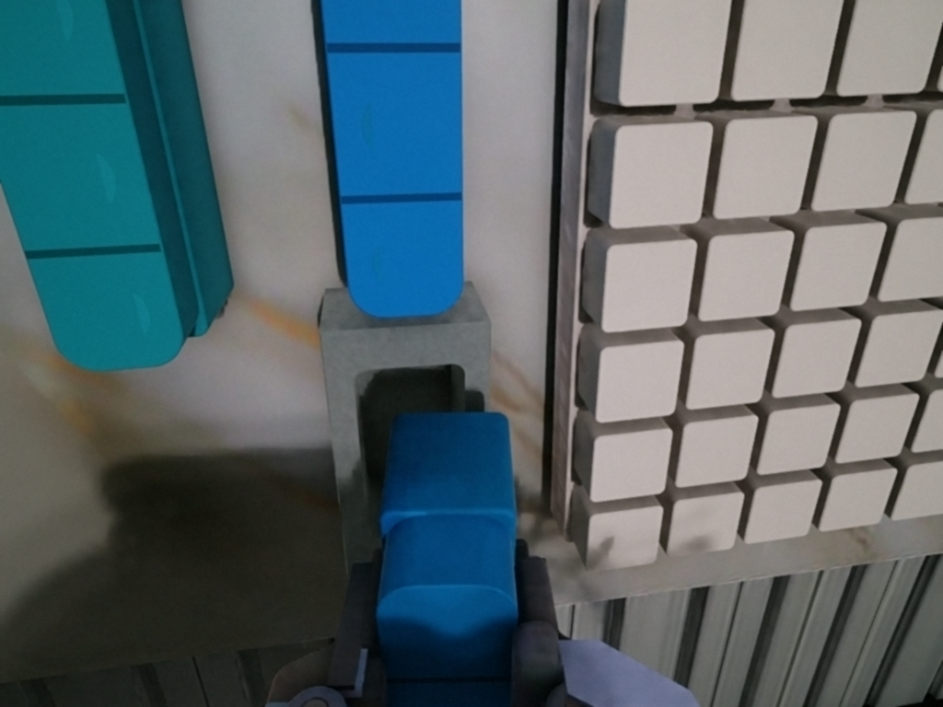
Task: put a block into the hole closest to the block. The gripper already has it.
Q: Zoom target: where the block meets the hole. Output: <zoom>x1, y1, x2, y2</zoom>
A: <zoom>150, 230, 590, 670</zoom>
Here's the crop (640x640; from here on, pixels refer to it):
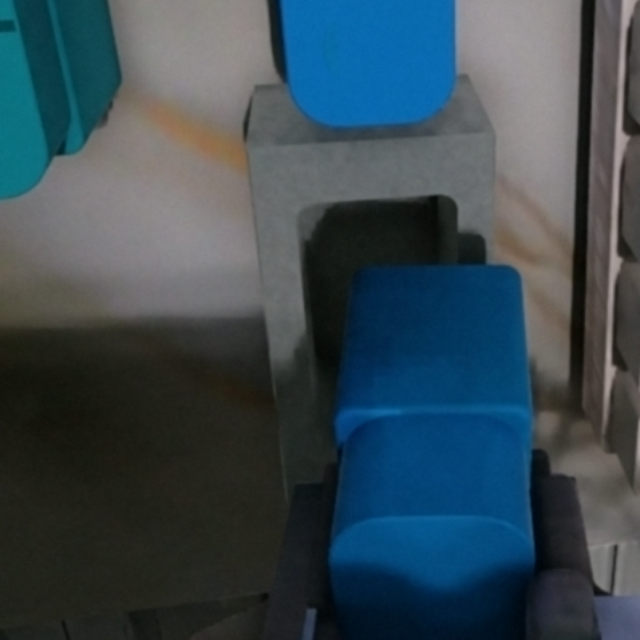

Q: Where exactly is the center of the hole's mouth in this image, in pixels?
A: (383, 328)

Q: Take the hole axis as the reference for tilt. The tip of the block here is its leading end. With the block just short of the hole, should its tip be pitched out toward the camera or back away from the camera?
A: Back away from the camera

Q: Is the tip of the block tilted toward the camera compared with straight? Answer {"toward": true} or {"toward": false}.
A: {"toward": true}

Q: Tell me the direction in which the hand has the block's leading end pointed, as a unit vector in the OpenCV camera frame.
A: [-0.01, -0.50, 0.86]

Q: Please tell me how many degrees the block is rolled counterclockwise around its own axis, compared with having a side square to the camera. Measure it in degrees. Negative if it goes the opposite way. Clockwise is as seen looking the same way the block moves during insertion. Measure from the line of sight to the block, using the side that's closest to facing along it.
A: 2

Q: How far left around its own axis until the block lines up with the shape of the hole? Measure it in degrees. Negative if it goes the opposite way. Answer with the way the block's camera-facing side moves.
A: -1

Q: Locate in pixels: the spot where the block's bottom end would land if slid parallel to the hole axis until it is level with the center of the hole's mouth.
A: (427, 330)

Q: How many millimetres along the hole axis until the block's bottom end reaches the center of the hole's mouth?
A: 21.5 mm

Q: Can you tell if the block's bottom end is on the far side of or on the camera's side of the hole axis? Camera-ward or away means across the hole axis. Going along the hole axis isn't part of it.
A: Far side

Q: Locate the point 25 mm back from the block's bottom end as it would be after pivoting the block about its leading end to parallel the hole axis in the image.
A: (457, 480)

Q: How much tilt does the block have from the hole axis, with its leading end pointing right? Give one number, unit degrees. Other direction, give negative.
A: 9

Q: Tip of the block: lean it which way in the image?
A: Left

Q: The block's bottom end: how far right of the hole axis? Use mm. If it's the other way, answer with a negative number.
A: 9.6

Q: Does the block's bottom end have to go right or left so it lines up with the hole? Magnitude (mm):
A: 9.6 mm left
